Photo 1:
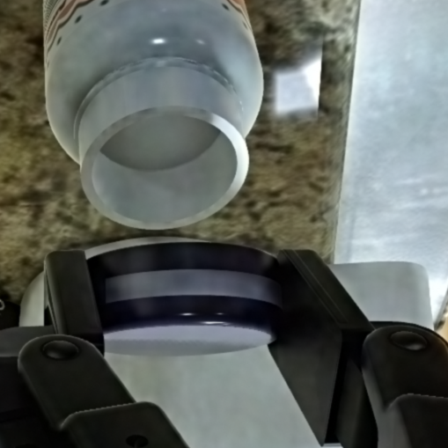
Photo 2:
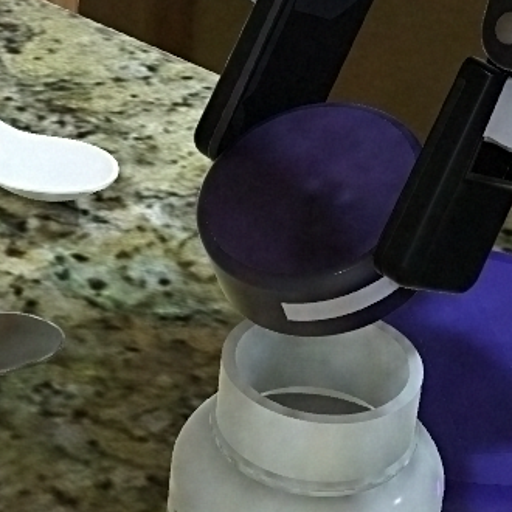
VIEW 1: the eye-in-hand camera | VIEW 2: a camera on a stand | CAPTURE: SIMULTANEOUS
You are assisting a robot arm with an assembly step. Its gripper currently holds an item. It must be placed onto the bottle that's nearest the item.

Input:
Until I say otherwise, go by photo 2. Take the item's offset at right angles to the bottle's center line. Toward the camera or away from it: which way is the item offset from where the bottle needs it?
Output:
Toward
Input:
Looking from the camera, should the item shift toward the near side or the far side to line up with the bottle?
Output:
Far side
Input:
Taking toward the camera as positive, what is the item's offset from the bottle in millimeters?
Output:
1 mm
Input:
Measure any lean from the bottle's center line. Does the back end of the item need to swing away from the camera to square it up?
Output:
Yes
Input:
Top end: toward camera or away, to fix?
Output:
away
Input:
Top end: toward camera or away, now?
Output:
toward
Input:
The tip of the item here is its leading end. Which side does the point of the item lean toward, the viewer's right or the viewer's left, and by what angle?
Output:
The viewer's right, 17°
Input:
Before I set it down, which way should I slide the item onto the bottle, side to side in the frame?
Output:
Right
